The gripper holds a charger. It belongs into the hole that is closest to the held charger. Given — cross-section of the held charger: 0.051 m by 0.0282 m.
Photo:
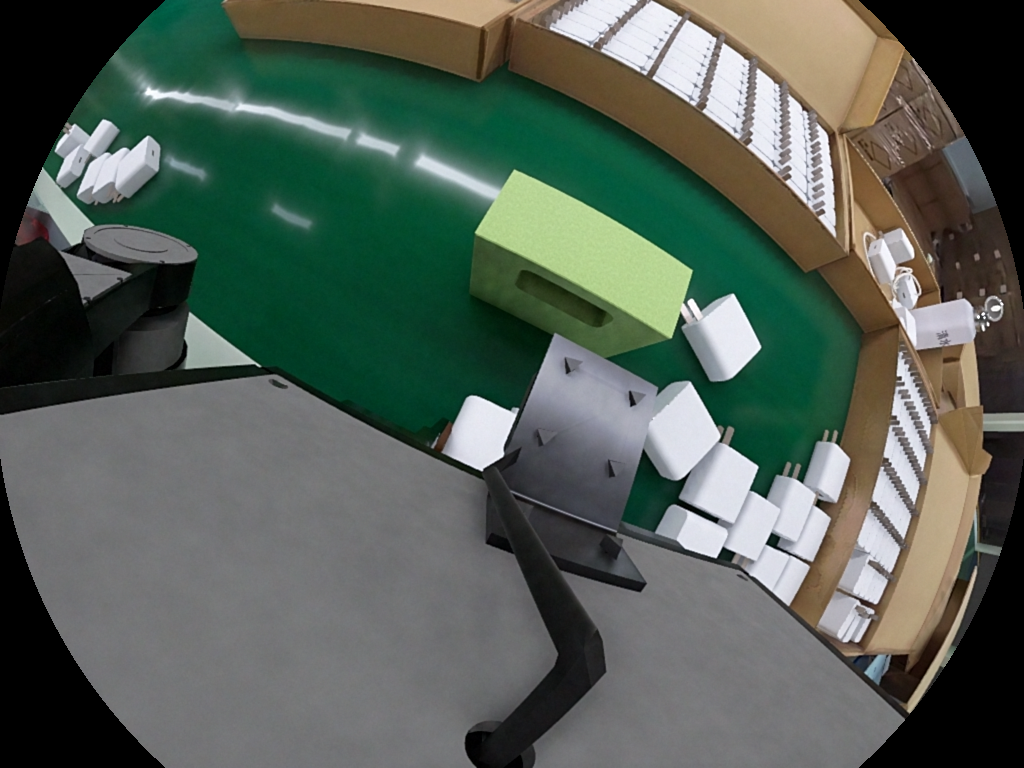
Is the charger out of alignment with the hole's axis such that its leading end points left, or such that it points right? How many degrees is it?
2° left
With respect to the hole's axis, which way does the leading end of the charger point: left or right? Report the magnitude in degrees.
2° left
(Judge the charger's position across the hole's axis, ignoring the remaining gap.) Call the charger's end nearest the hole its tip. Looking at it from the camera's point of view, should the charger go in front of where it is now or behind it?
front
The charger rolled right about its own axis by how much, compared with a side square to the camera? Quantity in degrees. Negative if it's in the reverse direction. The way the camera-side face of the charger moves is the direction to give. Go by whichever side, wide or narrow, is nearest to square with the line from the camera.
8
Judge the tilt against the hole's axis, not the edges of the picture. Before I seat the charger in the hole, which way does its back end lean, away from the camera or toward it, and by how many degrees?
Toward the camera, by 20 degrees.
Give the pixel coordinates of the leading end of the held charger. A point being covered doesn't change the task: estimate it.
(512, 423)
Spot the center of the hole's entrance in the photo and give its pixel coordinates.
(562, 300)
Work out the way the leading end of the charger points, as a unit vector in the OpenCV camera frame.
[0.36, -0.83, 0.43]
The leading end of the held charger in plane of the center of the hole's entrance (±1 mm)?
no
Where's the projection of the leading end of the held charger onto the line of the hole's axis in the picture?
(506, 420)
